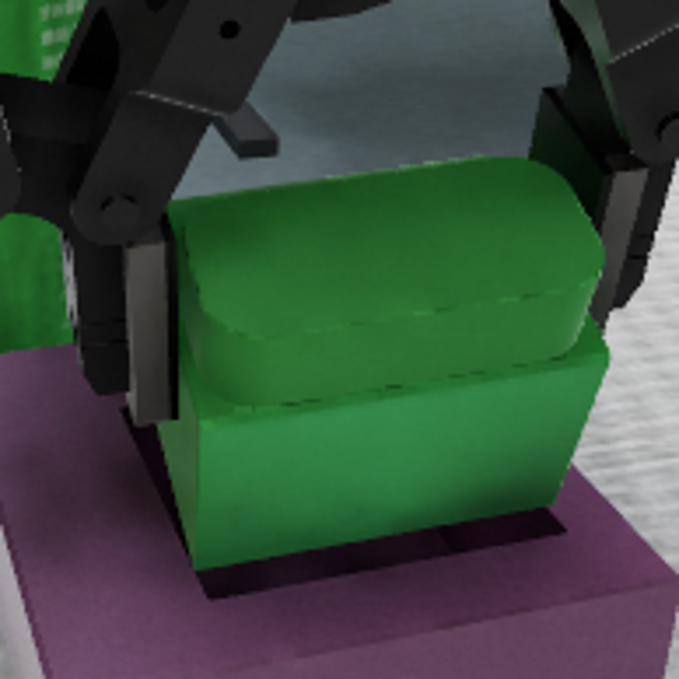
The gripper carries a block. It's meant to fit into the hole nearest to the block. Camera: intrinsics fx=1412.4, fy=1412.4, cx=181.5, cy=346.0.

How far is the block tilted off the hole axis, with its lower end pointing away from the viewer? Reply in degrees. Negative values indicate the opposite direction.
+21
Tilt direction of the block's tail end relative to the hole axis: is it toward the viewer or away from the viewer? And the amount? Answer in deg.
21 deg toward
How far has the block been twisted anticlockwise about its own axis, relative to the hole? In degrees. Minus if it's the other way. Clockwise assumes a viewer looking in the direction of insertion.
-3
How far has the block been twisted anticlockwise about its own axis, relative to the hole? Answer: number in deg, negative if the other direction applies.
-3
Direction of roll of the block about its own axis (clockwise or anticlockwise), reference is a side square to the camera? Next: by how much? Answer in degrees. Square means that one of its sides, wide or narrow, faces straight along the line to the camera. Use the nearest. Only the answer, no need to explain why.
23 deg anticlockwise
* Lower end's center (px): [327, 396]
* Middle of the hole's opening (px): [327, 465]
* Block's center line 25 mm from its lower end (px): [342, 300]
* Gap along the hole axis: 14.4 mm
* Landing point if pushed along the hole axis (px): [324, 465]
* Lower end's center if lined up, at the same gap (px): [331, 396]
